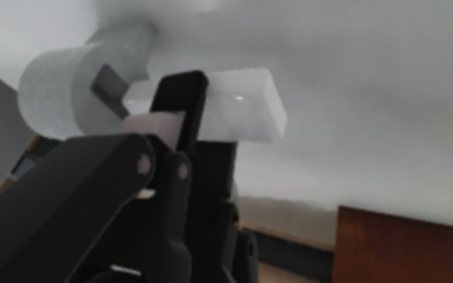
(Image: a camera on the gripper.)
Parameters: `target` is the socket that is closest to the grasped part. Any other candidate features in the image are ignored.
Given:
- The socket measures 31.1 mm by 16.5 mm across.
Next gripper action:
Swing the grasped part's tail end 4 degrees toward the bottom of the picture, pivoting on its leading end. Turn it 9 degrees anticlockwise, as seen from its tail end. Shift the grasped part 0.008 m toward the top of the picture and 0.014 m nearer to the camera. Then push it straight in.
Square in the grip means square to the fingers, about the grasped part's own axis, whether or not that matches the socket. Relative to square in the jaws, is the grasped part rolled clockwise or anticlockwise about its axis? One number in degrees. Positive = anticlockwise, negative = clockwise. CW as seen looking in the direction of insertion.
-9
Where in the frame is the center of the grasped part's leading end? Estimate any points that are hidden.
(140, 110)
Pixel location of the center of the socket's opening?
(117, 94)
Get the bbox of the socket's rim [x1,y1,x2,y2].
[87, 61, 141, 125]
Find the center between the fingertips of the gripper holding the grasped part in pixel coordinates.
(201, 98)
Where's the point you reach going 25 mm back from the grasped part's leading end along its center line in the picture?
(179, 109)
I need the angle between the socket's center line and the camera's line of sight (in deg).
42
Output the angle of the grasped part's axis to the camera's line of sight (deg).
47
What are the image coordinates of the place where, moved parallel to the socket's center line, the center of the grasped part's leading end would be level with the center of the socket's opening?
(136, 110)
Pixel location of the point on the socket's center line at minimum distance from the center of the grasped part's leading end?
(121, 94)
